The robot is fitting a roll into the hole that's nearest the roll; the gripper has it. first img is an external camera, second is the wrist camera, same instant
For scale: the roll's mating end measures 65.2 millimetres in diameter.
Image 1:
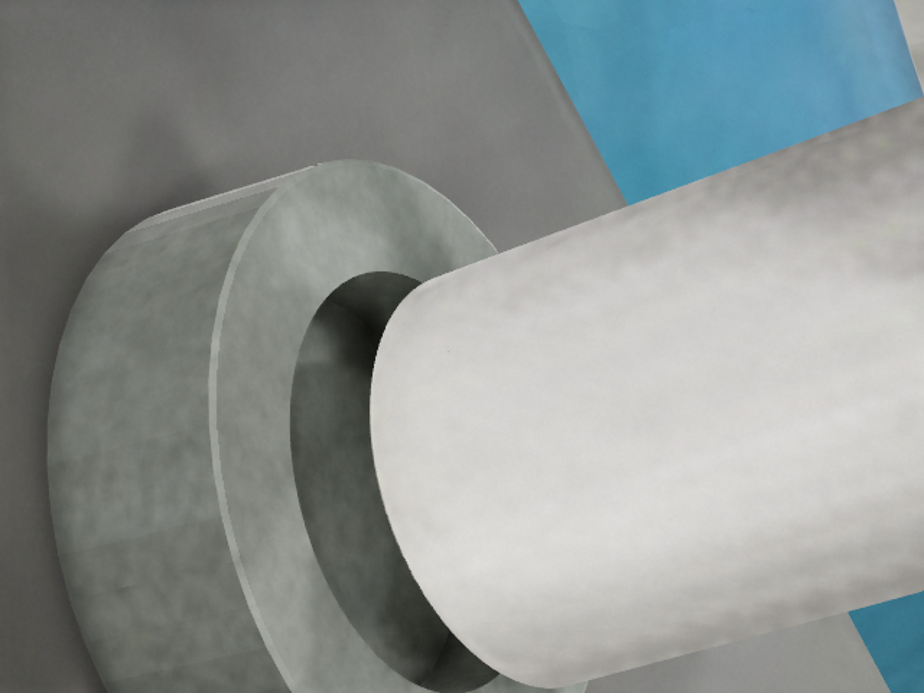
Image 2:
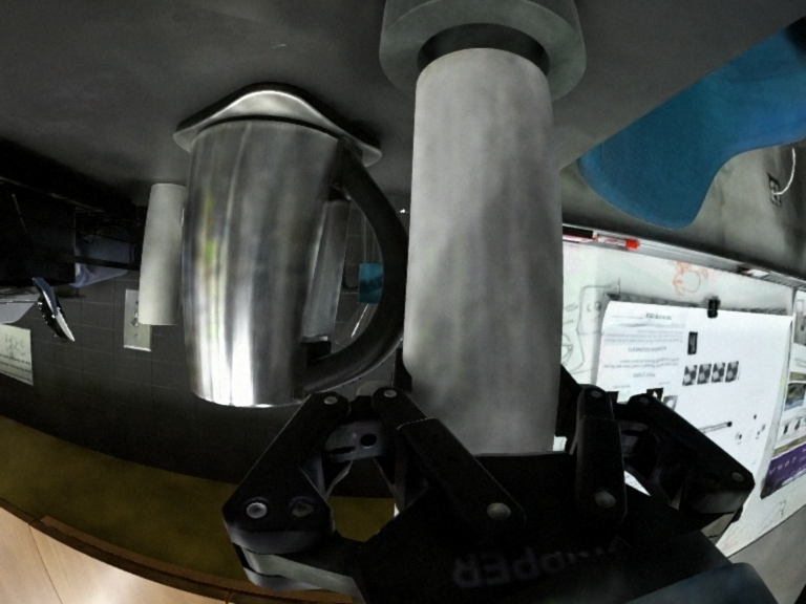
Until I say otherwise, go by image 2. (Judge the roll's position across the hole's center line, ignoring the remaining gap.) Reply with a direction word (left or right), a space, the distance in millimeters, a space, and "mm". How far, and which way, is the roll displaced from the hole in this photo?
left 1 mm

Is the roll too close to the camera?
No.

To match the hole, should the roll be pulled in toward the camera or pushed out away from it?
Pulled in

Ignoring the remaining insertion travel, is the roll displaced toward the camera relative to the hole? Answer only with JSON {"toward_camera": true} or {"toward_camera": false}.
{"toward_camera": false}

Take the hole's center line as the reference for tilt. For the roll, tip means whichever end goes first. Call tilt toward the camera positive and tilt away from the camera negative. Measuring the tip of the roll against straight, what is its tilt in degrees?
-4.2°

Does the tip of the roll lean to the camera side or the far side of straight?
It leans to the far side, by 4.2°.

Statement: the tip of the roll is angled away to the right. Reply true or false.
false

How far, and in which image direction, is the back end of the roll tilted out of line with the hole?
1.6° to the right

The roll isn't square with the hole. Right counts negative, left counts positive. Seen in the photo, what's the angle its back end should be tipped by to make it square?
1.6°
